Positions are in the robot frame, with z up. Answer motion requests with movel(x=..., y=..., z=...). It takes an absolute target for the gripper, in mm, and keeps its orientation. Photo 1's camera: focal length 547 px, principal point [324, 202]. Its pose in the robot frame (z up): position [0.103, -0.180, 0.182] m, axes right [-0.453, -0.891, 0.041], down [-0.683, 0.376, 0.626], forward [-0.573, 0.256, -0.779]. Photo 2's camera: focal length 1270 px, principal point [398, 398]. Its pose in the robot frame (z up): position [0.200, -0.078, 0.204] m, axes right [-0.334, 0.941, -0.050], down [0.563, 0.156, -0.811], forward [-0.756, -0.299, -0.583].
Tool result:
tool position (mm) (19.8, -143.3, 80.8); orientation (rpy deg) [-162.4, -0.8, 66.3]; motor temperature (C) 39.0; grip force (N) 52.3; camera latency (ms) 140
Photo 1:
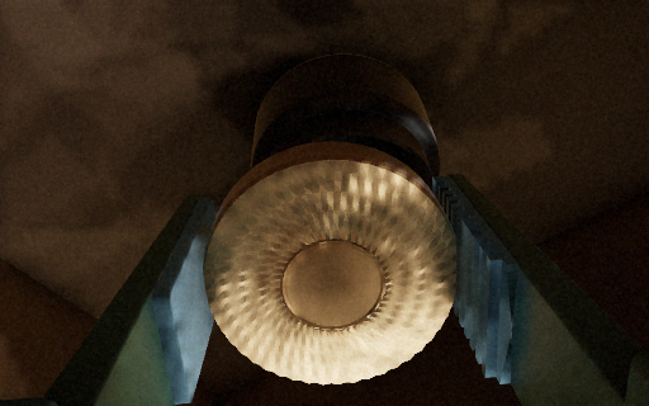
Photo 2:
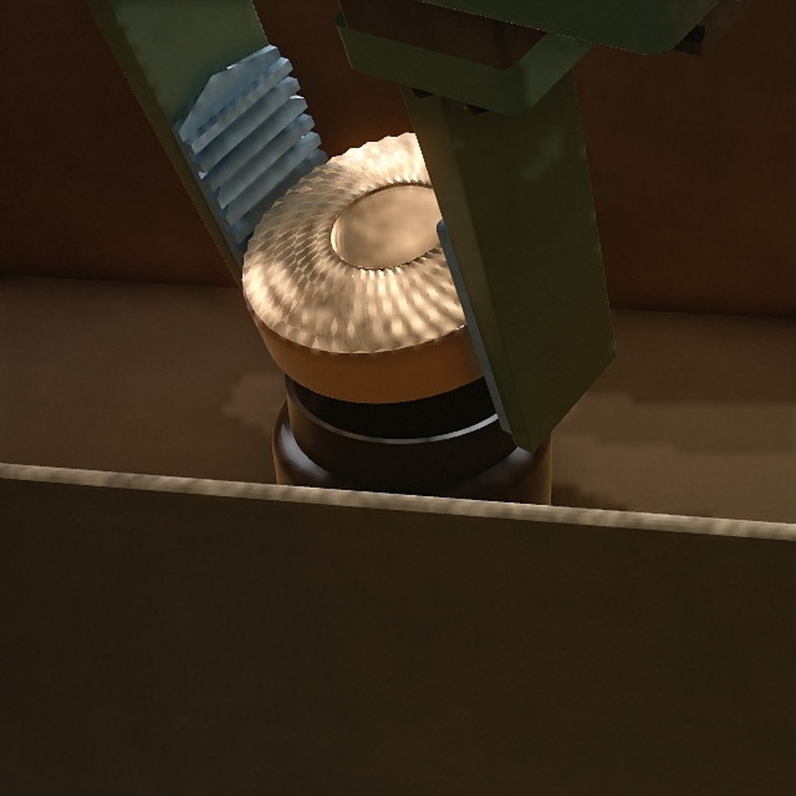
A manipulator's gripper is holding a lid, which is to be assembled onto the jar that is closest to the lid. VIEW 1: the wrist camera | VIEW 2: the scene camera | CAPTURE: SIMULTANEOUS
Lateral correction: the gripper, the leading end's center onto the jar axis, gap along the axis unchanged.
movel(x=13.7, y=-147.3, z=80.8)
